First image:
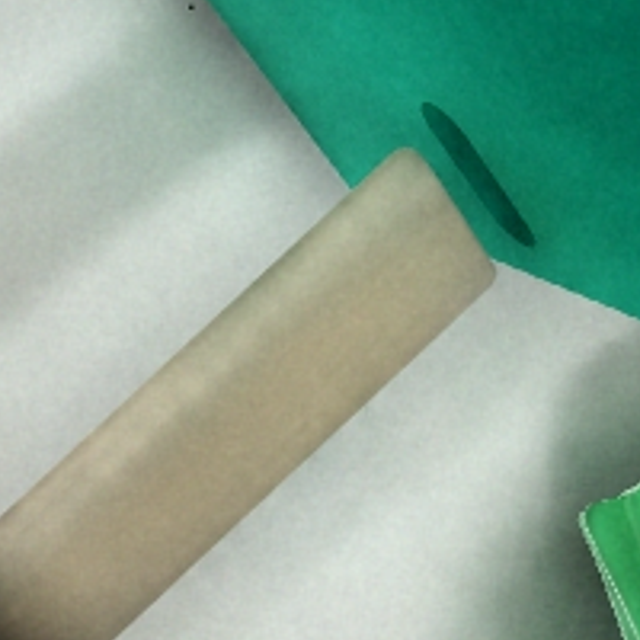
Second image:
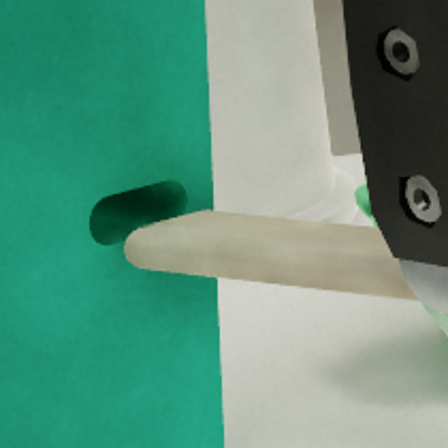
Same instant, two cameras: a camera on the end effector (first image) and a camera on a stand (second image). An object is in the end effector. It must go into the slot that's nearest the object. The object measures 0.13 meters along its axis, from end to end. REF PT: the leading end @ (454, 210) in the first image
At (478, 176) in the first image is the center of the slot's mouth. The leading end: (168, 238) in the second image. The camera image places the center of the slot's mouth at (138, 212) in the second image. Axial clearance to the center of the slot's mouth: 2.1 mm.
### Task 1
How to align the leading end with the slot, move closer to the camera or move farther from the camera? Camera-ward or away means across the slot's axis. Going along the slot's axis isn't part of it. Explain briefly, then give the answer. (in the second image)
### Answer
The second image: leading end at (168, 238), slot at (138, 212)
The first image: leading end at (454, 210), slot at (478, 176)
Let g be the gap along the axis, d the offset away from the second image's camera, and s the offset downward in the second image
s ≈ 2.1 mm
In the second image it looks 3.7 mm out along the axis: 0.7 g + 0.71 d = 3.7
In the first image it looks 3.1 mm out along the axis: 0.96 g + 0.21 d + 0.19 s = 3.1
Solving: g = 2.1 mm, d = 3.1 mm
=> Closer

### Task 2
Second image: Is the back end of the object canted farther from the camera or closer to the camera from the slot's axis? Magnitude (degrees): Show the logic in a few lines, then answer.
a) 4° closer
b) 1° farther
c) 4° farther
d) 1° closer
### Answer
Leading end at (168, 238)
30 mm back along its center line: (361, 256)
If it were straight, that would be at (370, 282)
The difference has a component of 12.6 px closer to the camera
At about 6.5 px/mm, that's 12.6 / 6.5 = 1.9 mm
Its back end leans asin(1.9 / 30) = 4° that way, so its leading end points farther from the camera
=> a

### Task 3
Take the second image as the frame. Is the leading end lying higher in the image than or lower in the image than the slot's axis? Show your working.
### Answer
Leading end at (168, 238), slot at (138, 212)
Gap along the axis ≈ 2.1 mm
Pushed straight in, it lands at (155, 235)
Its miss has a component of 19.2 px down in the image
Scale that way ≈ 9.19 px/mm
Offset = 19.2 / 9.19 = 2.1 mm
=> Lower

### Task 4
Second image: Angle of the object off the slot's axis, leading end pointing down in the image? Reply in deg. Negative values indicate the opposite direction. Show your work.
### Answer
Leading end at (168, 238)
30 mm back along its center line: (361, 256)
If it were straight, that would be at (370, 282)
The difference has a component of 23.1 px up in the image
At about 9.77 px/mm, that's 23.1 / 9.77 = 2.4 mm
Its back end leans asin(2.4 / 30) = 5° that way, so its leading end points down in the image
=> 5
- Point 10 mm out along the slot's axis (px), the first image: (381, 266)
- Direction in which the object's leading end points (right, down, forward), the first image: [0.73, -0.68, 0.12]
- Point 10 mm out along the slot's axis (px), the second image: (203, 226)
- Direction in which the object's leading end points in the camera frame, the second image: [-0.65, 0.00, 0.76]
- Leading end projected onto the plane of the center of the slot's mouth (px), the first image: (473, 192)
